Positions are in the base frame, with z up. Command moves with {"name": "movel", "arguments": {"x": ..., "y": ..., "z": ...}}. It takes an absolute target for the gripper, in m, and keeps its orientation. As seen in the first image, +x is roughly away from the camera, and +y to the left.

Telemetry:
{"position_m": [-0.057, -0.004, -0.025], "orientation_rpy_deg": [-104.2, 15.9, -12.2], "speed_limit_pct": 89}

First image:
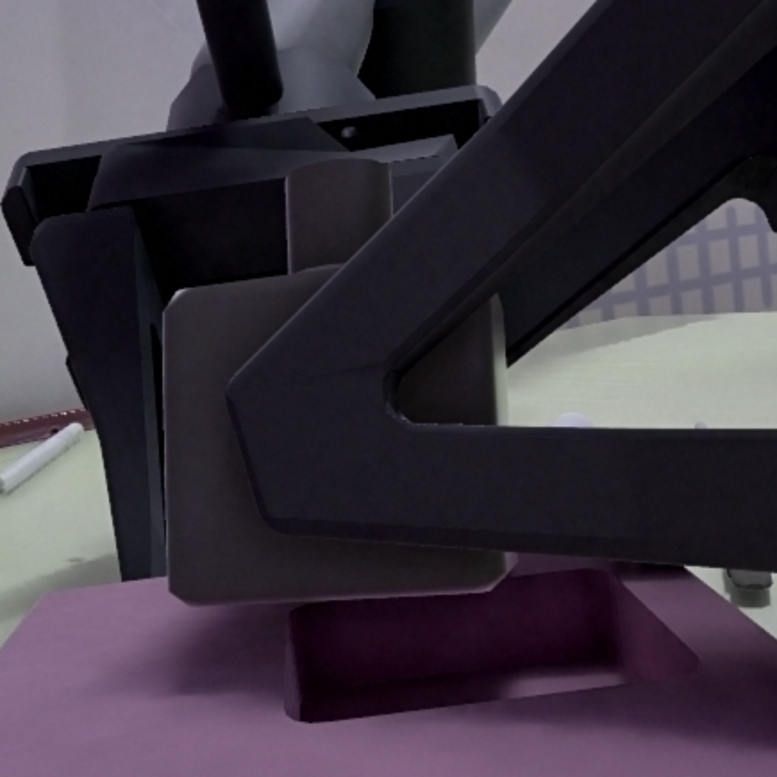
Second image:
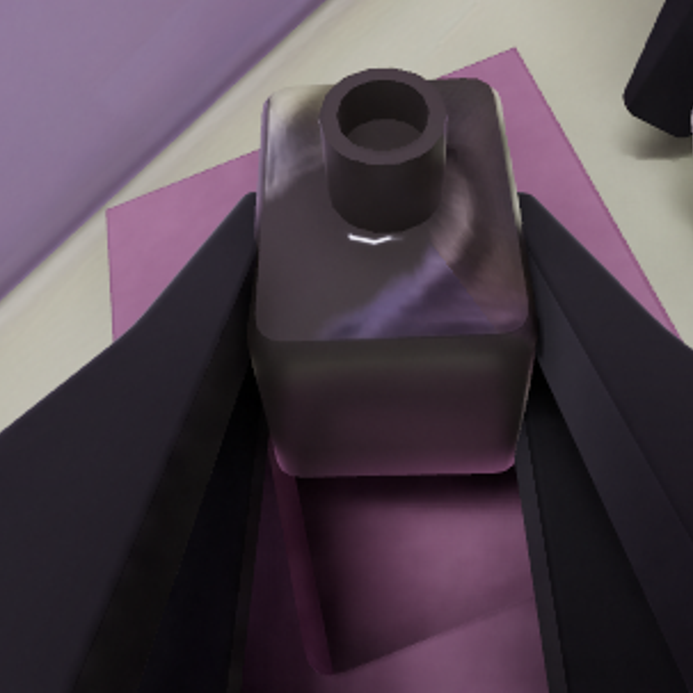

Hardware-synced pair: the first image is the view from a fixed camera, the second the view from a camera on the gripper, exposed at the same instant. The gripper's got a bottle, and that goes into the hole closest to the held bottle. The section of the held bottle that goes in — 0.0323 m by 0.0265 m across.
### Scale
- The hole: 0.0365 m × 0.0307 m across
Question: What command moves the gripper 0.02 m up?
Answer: {"name": "movel", "arguments": {"x": -0.057, "y": -0.004, "z": -0.005}}
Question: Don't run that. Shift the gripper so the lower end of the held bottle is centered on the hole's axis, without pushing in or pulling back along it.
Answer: {"name": "movel", "arguments": {"x": -0.059, "y": -0.014, "z": -0.025}}
